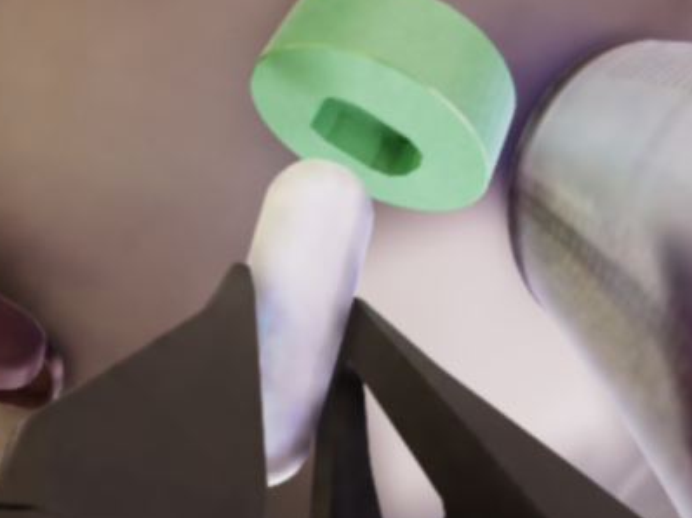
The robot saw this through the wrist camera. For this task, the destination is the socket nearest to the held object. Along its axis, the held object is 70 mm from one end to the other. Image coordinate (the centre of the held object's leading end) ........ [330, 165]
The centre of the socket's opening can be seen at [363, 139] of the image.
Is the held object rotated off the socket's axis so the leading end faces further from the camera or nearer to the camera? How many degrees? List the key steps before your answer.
If it were straight, the held object would be seen about 66° from end-on
It's seen about 72° from end-on
Its tail end leans 72 - 66 = 6° further from the camera, so its leading end points nearer to the camera
Final answer: nearer, 6 degrees
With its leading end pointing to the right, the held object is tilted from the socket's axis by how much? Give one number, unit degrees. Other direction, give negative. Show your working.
Leading end at [330, 165]
50 mm back along its center line: [267, 393]
If it were straight, that would be at [217, 374]
The difference has a component of 54.4 px to the right
At about 4.95 px/mm, that's 54.4 / 4.95 = 11.0 mm
Its tail end leans asin(11.0 / 50) = 13° that way, so its leading end points to the left
Final answer: -13
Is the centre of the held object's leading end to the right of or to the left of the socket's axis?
left
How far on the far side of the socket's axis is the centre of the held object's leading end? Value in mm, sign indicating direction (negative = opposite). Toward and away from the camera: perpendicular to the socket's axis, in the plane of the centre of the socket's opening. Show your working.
Leading end at [330, 165], socket at [363, 139]
Gap along the axis ≈ 12.7 mm
Pushed straight in, it lands at [354, 120]
Its miss has a component of 12.0 px nearer to the camera
Scale that way ≈ 2.09 px/mm
Offset = 12.0 / 2.09 = 5.7 mm
Final answer: -5.7
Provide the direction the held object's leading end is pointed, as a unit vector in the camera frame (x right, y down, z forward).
[0.27, -0.96, 0.10]
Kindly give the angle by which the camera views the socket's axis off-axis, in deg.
62 degrees
